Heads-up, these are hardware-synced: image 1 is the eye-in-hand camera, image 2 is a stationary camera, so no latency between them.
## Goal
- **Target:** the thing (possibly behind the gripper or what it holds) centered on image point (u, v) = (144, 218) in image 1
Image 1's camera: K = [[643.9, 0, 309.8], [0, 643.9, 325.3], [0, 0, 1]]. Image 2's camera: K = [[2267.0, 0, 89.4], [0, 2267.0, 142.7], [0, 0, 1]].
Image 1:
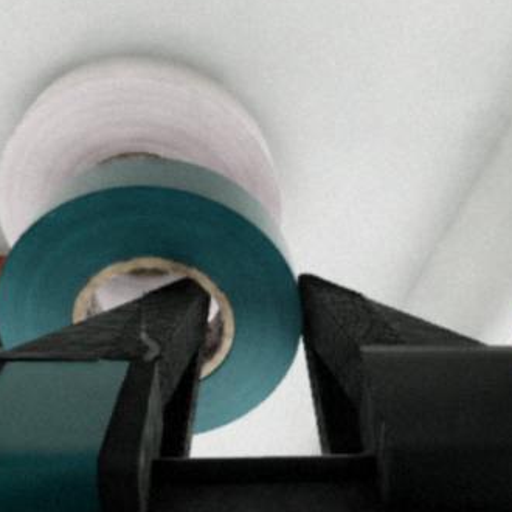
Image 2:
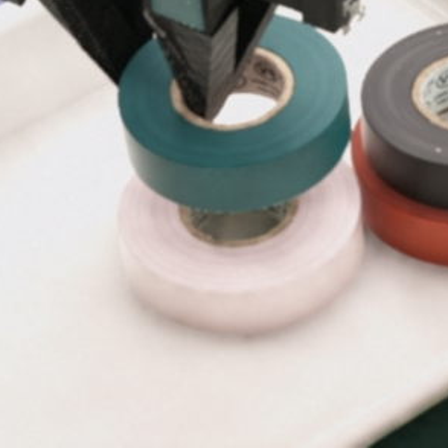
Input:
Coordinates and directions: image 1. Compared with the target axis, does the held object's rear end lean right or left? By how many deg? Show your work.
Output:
Leading end at (160,288)
10 mm back along its center line: (157,308)
If it were straight, that would be at (158,310)
The difference has a component of 0.7 px left
At about 4.16 px/mm, that's 0.7 / 4.16 = 0.2 mm
Its rear end leans asin(0.2 / 10) = 1° that way, so its leading end points right
Answer: left, 1°
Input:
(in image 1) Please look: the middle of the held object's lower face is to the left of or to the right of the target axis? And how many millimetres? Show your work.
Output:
Leading end at (160,288), target at (144,218)
Gap along the axis ≈ 20.4 mm
Pushed straight on, it lands at (164,250)
Its miss has a component of 23.7 px right
Scale that way ≈ 3.69 px/mm
Offset = 23.7 / 3.69 = 6.4 mm
Answer: right, 6.4 mm
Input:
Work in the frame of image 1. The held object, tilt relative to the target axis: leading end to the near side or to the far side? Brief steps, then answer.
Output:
If it were straight, the held object would be seen about 33° from end-on
It's seen about 30° from end-on
Its rear end leans 33 - 30 = 3° to the near side, so its leading end points to the far side
Answer: far side
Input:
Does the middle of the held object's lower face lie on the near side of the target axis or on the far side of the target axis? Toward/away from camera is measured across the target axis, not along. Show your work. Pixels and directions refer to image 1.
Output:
Image 1: leading end at (160,288), target at (144,218)
Image 2: leading end at (237,131), target at (237,203)
Let g be the gap along the axis, d the offset away from image 1's camera, and s the offset to the right in image 1
s ≈ 6.4 mm
In image 1 it looks 16.9 mm out along the axis: 0.45 g + 0.89 d - 0.03 s = 16.9
In image 2 it looks 22.2 mm out along the axis: 0.73 g + 0.45 d + 0.52 s = 22.2
Solving: g = 20.4 mm, d = 8.9 mm
Answer: far side
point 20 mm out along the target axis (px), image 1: (138,254)
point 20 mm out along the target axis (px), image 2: (232,156)
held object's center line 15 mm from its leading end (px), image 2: (232,95)
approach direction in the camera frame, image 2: [0.13, 0.74, 0.66]
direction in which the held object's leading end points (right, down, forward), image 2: [0.14, 0.71, 0.68]
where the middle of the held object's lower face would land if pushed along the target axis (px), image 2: (243,179)
